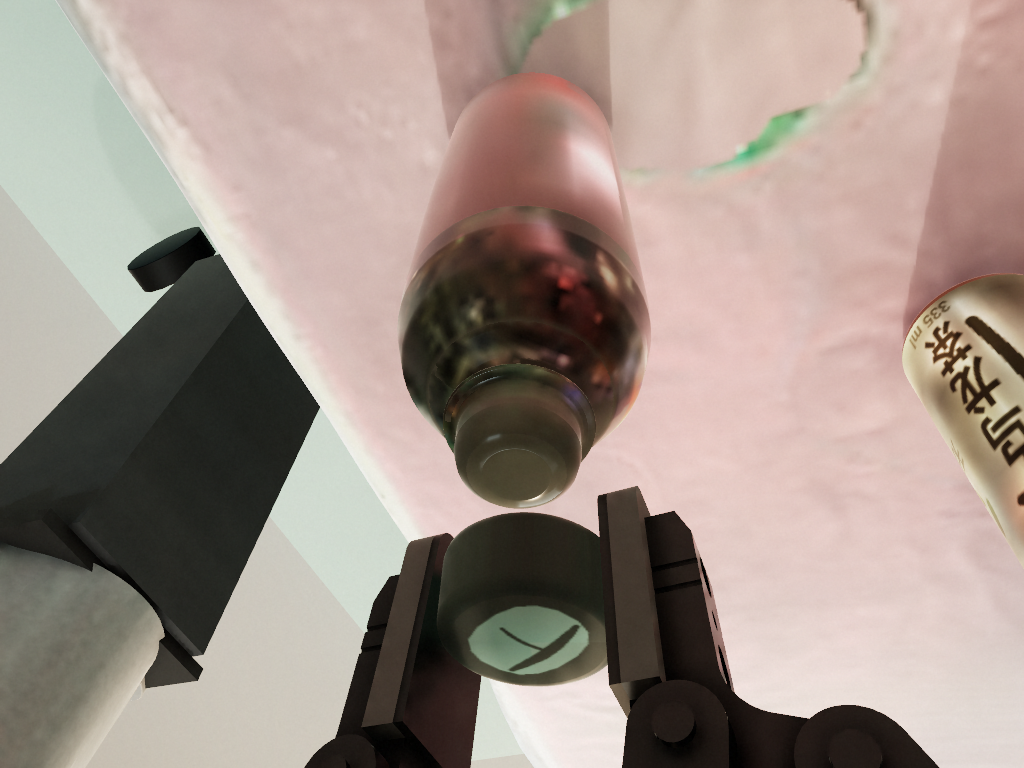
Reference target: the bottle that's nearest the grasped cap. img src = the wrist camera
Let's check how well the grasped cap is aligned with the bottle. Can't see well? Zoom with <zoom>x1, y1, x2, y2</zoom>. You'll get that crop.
<zoom>360, 280, 720, 640</zoom>
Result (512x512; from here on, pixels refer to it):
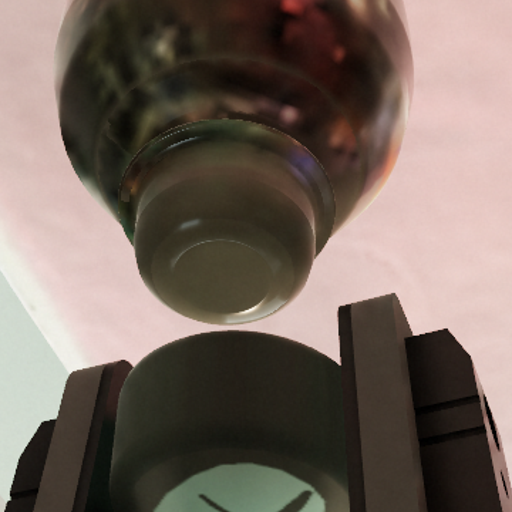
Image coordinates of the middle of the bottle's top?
[221, 277]
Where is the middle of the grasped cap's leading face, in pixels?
[243, 403]
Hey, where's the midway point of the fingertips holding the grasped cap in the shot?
[253, 418]
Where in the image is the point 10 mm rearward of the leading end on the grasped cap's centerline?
[239, 474]
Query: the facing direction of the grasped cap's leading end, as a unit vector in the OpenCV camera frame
[0.06, -0.60, 0.80]
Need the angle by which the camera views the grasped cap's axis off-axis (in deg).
51°
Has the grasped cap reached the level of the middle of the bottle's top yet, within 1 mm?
no
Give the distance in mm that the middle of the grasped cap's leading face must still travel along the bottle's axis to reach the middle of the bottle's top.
22 mm
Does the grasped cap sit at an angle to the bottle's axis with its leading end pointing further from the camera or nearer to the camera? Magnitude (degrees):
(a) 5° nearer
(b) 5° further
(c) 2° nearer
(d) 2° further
c
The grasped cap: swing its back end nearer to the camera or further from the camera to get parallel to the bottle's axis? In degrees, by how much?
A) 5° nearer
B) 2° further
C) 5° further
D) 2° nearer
D
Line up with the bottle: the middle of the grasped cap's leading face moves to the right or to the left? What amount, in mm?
left, 4 mm
